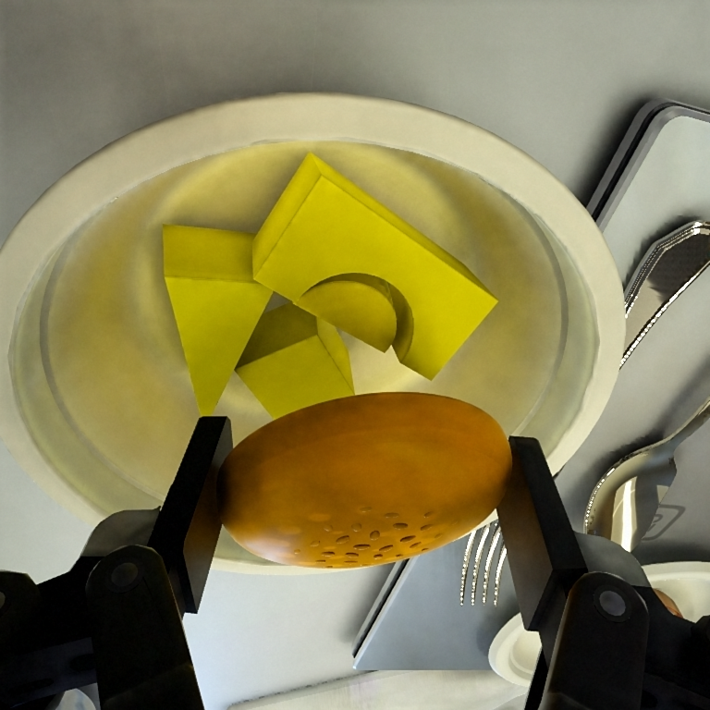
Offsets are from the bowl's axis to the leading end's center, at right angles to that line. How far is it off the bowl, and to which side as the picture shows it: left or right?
9 mm to the right
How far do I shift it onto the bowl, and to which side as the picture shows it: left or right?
9 mm to the left
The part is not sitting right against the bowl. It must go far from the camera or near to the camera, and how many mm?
Near to the camera, by 6 mm.
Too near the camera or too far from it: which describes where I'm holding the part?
Too far from it.
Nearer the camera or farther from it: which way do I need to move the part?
Nearer the camera.
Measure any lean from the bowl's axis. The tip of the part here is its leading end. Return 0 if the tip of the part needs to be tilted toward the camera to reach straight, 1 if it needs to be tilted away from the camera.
1
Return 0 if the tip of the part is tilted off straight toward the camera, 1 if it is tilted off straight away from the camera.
0
